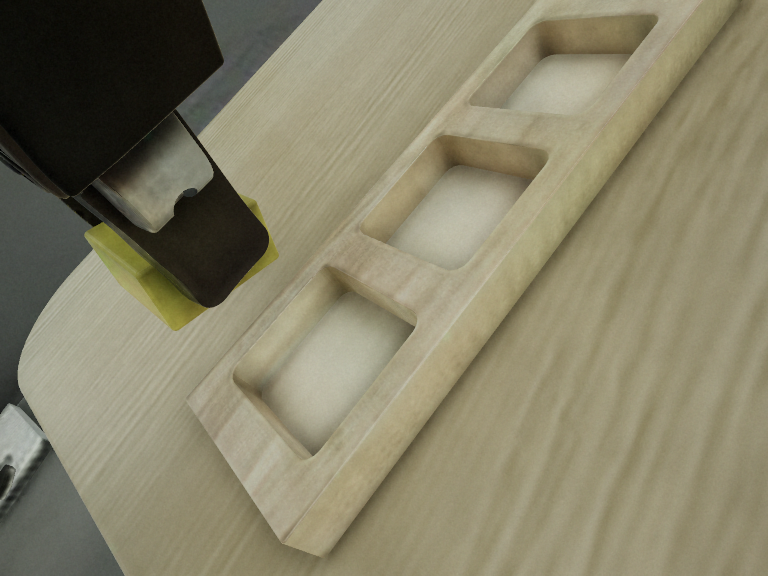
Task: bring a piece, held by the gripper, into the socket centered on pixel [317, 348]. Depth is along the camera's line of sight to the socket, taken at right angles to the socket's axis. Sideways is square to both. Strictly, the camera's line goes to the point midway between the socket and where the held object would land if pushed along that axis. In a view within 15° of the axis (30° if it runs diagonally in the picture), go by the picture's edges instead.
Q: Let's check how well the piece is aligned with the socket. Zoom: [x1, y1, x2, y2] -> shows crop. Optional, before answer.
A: [50, 120, 480, 550]
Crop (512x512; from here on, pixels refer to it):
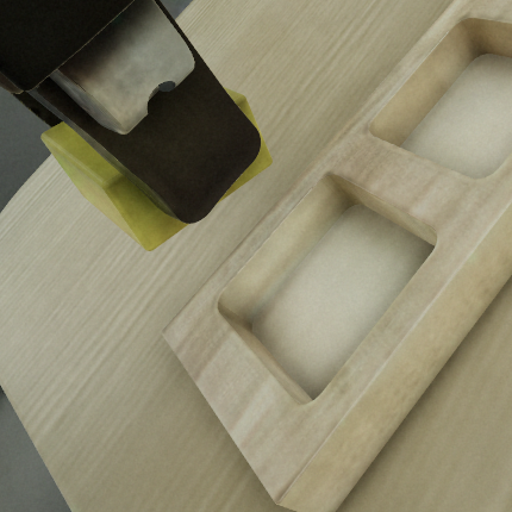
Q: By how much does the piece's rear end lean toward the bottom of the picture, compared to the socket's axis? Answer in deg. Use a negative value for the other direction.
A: -18
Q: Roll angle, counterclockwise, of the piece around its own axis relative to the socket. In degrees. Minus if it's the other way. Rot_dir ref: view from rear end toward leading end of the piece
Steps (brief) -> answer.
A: Across its leading end, its midline runs from (114, 224) to (235, 142)
Matched to the socket, that would run from (111, 221) to (238, 144)
So it's rolled about 6° counterclockwise
So: 6
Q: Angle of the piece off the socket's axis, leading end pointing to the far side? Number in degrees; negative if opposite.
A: 6
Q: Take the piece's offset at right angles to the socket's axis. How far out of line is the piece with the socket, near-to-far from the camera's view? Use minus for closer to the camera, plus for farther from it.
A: +32.6 mm
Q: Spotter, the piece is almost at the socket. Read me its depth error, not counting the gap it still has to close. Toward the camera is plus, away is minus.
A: -32.6 mm
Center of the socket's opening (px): (318, 272)
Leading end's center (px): (178, 181)
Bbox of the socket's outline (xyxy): [210, 169, 447, 413]
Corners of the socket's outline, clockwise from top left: (328, 169), (447, 235), (304, 413), (210, 302)
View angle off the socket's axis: 48°
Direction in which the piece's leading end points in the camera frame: [0.20, 0.74, 0.65]
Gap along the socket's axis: 18.2 mm
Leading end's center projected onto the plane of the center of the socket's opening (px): (234, 227)
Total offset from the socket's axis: 32.9 mm
